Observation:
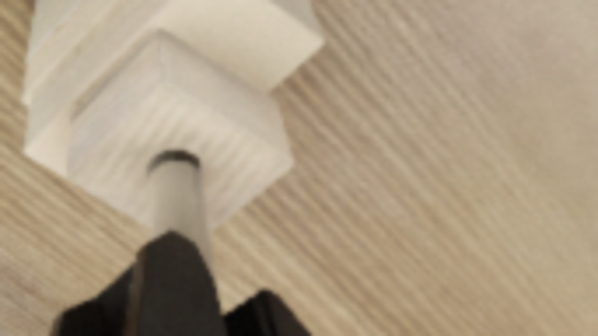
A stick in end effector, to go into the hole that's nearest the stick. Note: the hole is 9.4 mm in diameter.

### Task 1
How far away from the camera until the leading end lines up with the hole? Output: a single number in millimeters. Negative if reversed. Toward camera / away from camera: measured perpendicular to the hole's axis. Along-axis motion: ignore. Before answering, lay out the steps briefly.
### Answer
Leading end at (175, 179), hole at (175, 171)
Gap along the axis ≈ 3.4 mm
Pushed straight in, it lands at (174, 164)
Its miss has a component of 6.5 px closer to the camera
Scale that way ≈ 4.13 px/mm
Offset = 6.5 / 4.13 = 1.6 mm
Answer: 1.6
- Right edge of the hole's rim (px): (202, 169)
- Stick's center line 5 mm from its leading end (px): (177, 201)
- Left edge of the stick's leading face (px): (149, 181)
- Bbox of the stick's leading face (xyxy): [149, 159, 201, 198]
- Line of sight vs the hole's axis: 46°
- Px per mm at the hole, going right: 5.6
